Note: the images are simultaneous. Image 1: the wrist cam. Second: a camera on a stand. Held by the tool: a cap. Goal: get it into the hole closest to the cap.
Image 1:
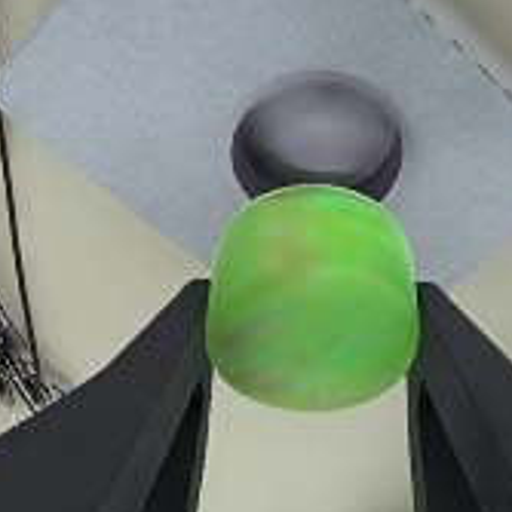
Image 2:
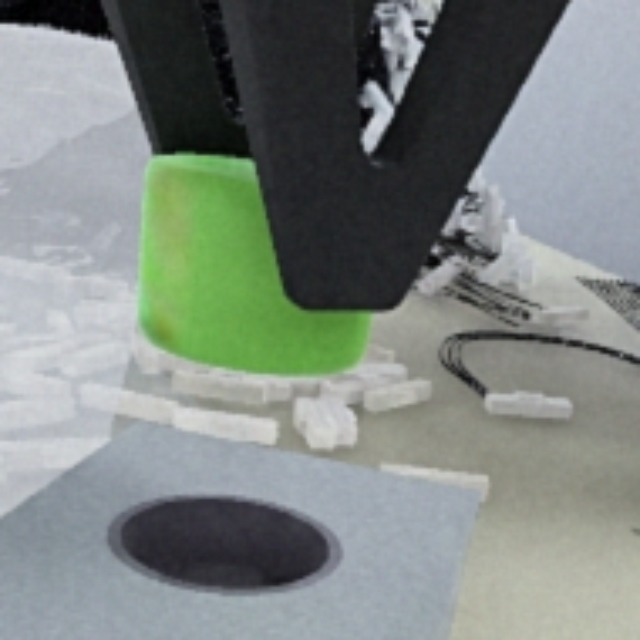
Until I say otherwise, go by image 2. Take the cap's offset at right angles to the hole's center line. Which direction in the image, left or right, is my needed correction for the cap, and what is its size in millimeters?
Left, 2.1 mm
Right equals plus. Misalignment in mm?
2.1 mm
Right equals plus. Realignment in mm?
-2.1 mm
